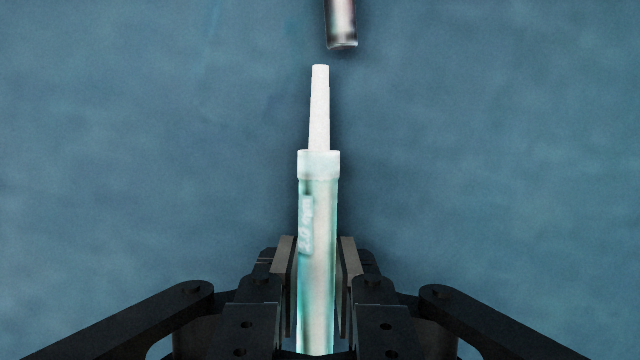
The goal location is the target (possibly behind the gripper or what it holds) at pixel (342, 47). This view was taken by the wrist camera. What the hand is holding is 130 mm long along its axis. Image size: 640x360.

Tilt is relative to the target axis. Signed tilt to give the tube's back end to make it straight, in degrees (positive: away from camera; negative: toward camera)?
+4°

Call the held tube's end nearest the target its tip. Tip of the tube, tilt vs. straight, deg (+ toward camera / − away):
-4°

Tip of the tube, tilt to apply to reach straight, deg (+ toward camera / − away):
4°

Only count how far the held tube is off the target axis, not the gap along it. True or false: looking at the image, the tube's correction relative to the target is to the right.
True

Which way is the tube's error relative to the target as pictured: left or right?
Left

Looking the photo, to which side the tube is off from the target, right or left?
Left

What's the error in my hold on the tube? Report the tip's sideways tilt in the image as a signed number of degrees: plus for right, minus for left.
6°

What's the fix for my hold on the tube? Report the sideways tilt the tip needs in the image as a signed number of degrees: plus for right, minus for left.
-6°
